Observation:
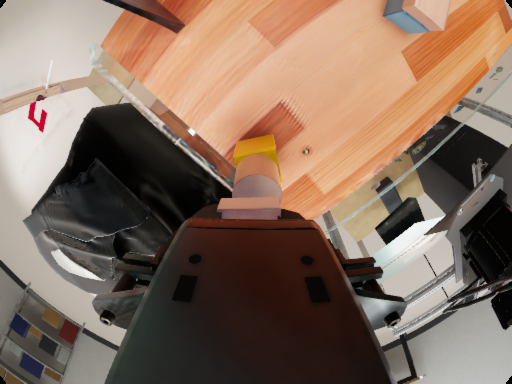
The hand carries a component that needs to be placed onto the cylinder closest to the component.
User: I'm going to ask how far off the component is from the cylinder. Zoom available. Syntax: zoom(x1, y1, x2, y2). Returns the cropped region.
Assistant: zoom(190, 140, 320, 270)
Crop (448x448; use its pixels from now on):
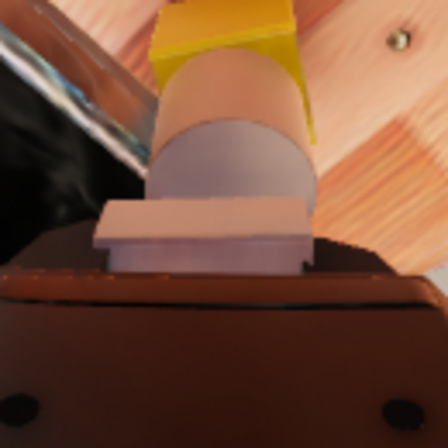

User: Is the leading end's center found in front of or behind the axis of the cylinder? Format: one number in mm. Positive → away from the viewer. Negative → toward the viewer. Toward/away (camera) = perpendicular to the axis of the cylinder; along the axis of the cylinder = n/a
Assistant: 7.7

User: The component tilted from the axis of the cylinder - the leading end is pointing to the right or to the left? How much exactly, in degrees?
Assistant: 0 degrees

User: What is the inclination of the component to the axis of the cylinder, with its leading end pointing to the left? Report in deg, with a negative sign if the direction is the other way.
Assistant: 0

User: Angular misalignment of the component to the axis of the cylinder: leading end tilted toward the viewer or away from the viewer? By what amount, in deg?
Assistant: 13 degrees away

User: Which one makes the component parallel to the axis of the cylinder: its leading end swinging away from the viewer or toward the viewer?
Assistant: Toward

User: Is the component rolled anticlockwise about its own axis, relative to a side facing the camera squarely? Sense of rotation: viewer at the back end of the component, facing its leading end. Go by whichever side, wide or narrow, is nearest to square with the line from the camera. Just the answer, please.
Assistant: Yes

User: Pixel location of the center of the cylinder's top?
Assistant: x=231, y=196

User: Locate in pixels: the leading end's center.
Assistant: x=207, y=283

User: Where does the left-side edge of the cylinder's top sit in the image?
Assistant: x=143, y=193

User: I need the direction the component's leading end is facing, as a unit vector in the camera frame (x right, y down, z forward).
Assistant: [-0.01, -0.33, 0.94]

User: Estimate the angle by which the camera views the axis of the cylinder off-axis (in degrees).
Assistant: 33

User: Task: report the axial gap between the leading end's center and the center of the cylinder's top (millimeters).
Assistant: 13.6

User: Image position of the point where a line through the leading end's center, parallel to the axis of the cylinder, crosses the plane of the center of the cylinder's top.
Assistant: x=209, y=233
